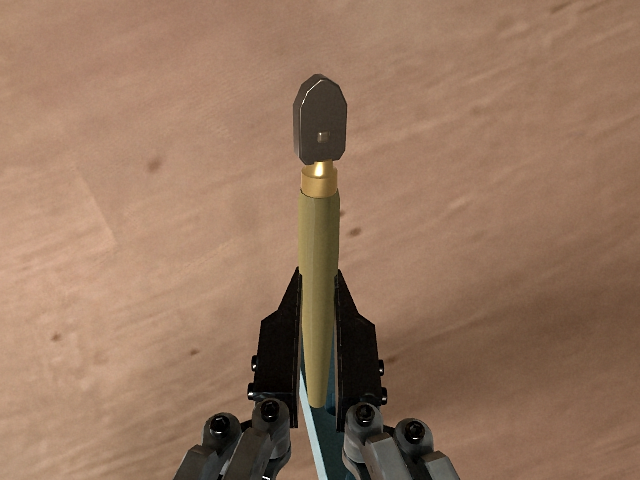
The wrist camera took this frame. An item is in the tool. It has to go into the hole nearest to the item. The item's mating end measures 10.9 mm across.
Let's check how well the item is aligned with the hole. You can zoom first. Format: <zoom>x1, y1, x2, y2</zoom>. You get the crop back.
<zoom>280, 330, 400, 450</zoom>
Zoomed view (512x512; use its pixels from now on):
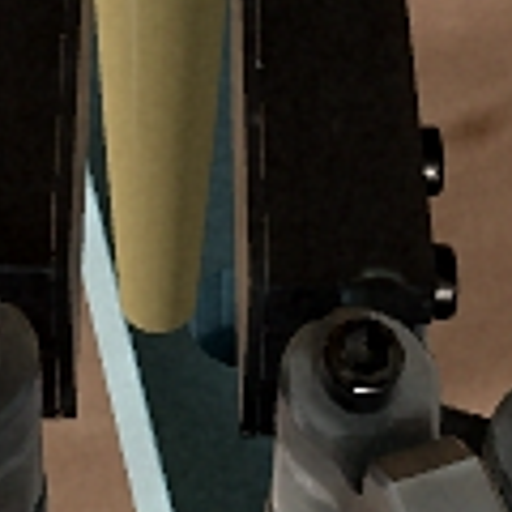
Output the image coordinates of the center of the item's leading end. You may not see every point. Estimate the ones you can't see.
(158, 299)
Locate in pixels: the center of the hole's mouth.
(244, 315)
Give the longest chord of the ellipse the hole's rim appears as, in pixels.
114
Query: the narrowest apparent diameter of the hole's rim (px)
101
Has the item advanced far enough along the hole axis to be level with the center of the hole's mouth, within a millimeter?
No
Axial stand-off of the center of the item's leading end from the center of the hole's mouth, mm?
6.1 mm
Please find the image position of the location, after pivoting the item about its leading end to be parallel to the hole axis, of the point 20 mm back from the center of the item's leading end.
(156, 192)
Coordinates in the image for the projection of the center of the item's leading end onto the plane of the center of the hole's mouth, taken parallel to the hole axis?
(158, 329)
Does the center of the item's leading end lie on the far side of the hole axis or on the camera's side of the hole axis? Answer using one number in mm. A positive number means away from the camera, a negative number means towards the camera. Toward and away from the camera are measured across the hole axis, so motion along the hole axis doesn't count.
-1.9
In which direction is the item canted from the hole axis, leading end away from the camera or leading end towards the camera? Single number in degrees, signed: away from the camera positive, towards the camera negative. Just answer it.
-4
